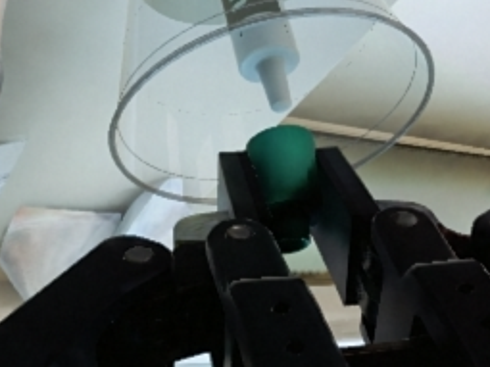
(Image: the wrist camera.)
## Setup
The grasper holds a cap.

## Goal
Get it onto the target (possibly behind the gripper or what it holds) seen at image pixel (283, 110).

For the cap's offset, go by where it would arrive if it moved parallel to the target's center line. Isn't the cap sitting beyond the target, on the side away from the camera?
No
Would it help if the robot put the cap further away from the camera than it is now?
Yes
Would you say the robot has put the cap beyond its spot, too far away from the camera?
No
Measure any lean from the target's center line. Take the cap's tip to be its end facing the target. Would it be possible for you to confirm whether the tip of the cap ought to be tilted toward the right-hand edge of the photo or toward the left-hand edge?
It ought to be tilted toward the left-hand edge.
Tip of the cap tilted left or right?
Right
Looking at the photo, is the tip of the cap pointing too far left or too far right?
It's pointing too far right.
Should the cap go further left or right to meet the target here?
right
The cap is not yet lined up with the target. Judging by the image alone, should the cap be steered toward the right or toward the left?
Toward the right
